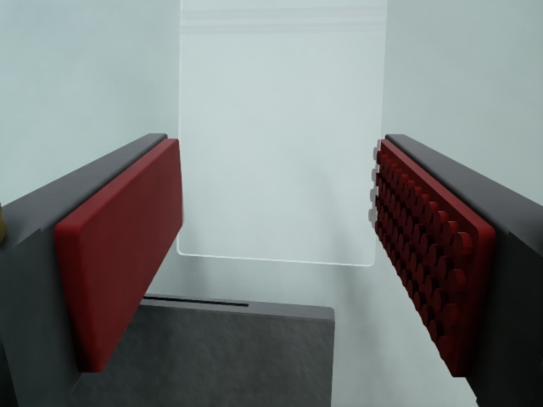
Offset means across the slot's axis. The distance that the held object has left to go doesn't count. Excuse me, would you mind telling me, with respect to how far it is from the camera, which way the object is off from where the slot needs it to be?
Too near the camera
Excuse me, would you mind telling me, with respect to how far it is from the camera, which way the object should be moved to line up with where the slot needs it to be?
Farther from the camera
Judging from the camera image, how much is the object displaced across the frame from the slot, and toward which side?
28.8 mm toward the right
